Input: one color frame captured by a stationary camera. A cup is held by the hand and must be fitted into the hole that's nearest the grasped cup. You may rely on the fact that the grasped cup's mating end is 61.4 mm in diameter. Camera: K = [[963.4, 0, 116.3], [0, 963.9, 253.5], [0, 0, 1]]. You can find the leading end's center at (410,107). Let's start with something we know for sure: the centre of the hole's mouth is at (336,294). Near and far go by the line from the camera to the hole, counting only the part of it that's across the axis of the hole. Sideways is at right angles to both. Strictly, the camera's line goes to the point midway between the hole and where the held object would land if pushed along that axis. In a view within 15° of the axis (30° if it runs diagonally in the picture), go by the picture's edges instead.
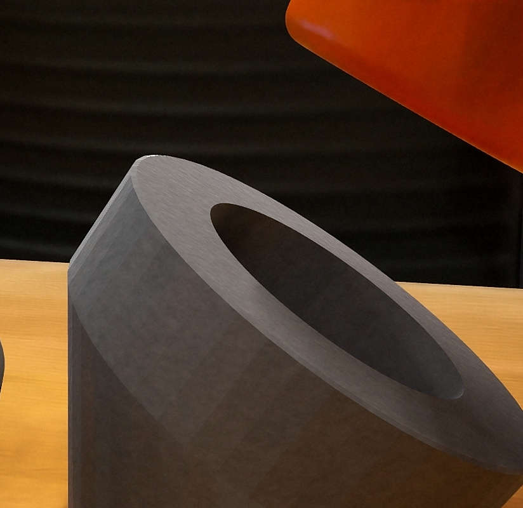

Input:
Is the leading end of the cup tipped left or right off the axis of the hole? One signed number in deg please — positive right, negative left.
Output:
4.3
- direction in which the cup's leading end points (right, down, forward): [-0.48, 0.83, 0.29]
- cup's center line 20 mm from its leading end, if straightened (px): (482,12)
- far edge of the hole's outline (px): (352,267)
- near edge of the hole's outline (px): (314,329)
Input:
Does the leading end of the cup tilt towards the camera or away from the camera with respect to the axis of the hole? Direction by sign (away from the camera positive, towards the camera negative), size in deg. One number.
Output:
-1.6
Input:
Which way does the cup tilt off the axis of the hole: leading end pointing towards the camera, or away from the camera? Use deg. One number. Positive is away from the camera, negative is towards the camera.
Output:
-1.6
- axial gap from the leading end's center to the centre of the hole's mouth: 41.8 mm
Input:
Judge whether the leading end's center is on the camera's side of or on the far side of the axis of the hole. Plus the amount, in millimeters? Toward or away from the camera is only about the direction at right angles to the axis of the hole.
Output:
camera's side, 23.2 mm
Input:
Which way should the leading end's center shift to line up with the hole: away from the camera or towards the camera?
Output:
away
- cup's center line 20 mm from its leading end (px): (474,8)
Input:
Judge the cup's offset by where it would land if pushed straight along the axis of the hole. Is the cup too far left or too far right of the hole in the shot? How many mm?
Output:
Left, 10.7 mm
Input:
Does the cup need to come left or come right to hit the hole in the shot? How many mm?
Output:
Right, 10.7 mm
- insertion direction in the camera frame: [-0.53, 0.78, 0.33]
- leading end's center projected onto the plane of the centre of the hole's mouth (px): (277,284)
